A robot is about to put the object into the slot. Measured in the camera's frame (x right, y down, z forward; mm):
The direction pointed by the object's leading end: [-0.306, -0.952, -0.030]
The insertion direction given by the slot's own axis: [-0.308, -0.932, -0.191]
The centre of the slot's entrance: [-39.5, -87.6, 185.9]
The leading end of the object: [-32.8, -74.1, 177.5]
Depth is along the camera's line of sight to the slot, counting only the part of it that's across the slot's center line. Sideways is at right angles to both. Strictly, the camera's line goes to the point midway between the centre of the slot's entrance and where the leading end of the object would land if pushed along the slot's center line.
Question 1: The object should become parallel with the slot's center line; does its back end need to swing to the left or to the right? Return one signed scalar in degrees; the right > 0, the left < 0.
1
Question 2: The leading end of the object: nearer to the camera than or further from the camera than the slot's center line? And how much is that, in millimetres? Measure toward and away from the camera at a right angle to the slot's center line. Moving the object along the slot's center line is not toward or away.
Nearer, 11.2 mm
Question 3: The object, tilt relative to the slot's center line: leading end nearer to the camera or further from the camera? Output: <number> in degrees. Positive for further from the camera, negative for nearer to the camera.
9
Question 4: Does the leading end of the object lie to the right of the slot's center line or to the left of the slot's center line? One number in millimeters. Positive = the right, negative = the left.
1.6
